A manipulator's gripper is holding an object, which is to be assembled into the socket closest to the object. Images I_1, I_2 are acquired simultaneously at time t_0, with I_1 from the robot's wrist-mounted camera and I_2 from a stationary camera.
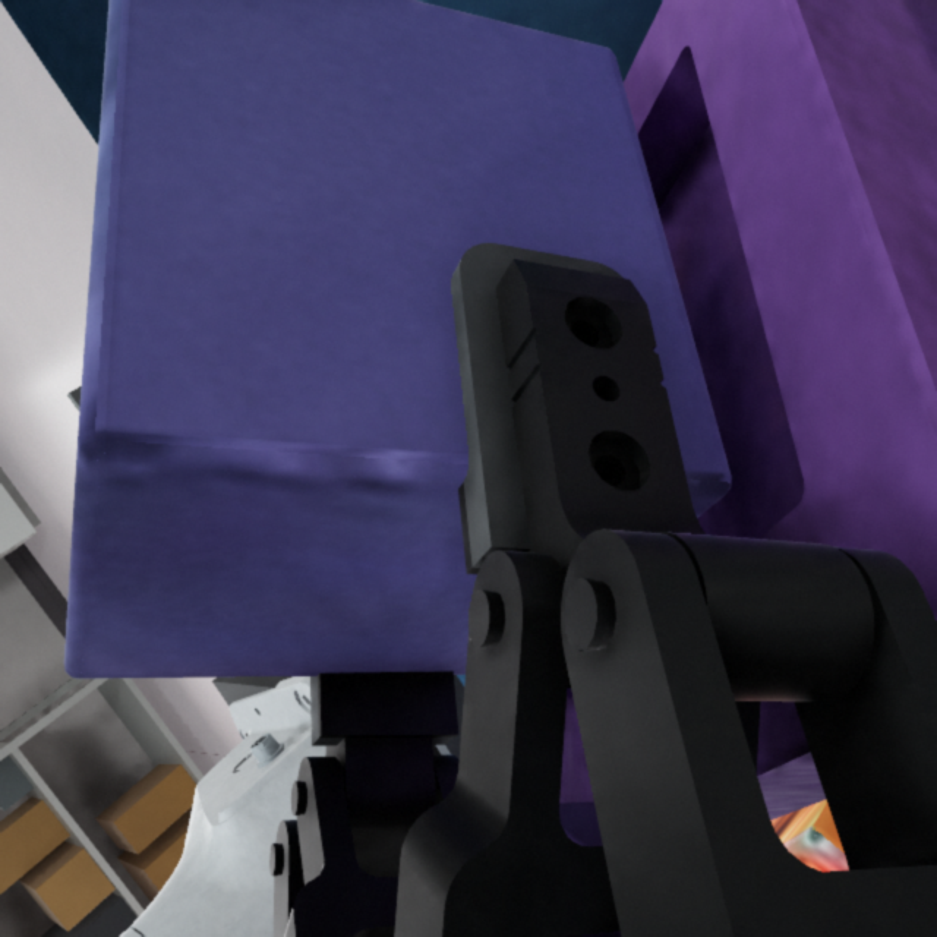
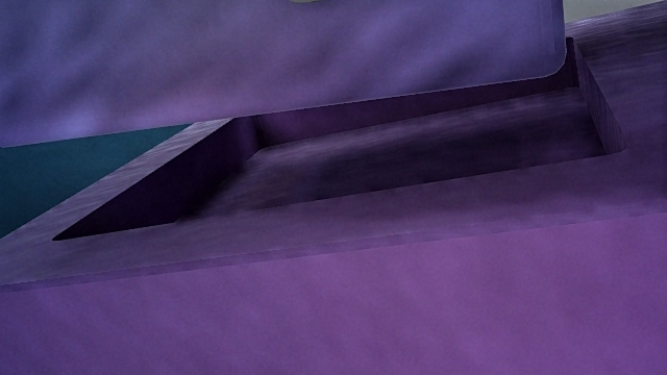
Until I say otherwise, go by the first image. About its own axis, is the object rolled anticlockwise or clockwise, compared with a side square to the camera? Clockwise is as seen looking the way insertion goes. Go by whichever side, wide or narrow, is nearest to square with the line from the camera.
Anticlockwise
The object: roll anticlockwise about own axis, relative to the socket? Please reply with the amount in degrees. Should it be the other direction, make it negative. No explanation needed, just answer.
-1
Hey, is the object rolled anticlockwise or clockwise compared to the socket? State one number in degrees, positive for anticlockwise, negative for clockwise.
-1
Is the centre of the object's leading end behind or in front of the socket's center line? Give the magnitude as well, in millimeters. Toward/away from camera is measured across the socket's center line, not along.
4.5 mm behind
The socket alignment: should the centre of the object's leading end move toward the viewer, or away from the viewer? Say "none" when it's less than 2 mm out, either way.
Toward
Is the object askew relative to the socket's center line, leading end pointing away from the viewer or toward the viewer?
Away
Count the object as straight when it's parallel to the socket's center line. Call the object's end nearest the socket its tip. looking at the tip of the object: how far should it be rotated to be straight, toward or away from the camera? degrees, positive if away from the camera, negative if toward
-6°
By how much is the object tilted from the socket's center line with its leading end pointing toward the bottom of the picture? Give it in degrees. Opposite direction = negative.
-1
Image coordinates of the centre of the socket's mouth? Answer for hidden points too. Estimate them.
[623, 394]
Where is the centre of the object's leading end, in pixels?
[560, 386]
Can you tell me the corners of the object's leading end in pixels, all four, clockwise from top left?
[622, 49], [746, 491], [508, 676], [458, 328]
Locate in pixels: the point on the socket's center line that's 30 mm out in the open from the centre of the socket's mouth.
[436, 373]
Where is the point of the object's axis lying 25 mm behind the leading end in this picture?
[410, 370]
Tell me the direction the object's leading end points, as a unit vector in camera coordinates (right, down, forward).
[0.93, 0.06, 0.37]
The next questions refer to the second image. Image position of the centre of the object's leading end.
[322, 79]
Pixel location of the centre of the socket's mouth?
[357, 120]
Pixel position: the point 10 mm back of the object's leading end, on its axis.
[311, 16]
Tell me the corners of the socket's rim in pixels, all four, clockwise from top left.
[45, 242], [249, 107], [571, 35], [632, 151]
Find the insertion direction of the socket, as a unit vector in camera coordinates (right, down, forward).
[0.26, 0.91, 0.31]
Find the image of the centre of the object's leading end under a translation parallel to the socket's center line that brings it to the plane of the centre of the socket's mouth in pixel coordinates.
[336, 128]
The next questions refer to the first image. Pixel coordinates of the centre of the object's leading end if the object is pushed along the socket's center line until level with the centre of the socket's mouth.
[611, 392]
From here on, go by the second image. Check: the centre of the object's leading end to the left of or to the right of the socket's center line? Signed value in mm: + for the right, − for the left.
-3.8
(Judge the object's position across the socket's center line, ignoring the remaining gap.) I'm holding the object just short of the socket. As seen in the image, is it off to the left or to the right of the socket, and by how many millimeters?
To the left, 3.8 mm
